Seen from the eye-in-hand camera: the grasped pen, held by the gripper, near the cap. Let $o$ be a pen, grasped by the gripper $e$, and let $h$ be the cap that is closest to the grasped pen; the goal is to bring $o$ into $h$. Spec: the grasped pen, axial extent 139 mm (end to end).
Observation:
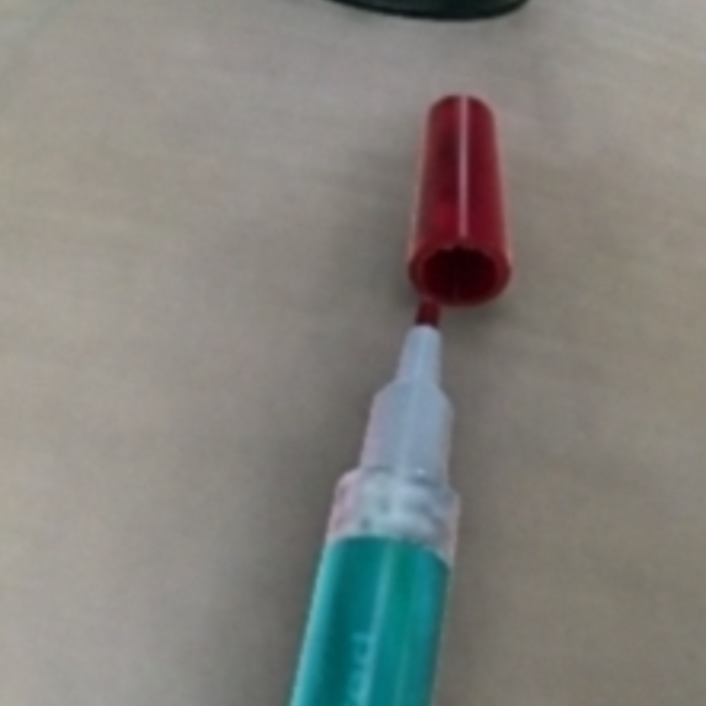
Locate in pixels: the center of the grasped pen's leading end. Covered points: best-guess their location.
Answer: [430, 302]
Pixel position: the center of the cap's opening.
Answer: [459, 274]
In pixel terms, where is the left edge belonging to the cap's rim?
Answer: [420, 273]
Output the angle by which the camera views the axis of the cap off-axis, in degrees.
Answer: 46.3°
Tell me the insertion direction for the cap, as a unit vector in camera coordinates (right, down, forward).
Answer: [0.08, -0.86, 0.50]
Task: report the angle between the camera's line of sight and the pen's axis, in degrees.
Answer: 47.0°
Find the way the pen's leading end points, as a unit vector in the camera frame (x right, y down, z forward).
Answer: [0.16, -0.84, 0.52]
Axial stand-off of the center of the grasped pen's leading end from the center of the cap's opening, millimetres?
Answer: 6.8 mm
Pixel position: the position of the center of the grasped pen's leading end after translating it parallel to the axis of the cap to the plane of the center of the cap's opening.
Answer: [431, 270]
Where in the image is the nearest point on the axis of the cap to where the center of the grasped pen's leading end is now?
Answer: [458, 306]
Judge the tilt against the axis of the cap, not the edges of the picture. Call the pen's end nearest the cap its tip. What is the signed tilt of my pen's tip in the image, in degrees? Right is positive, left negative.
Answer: 4.6°
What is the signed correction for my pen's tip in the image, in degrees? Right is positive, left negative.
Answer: -4.6°
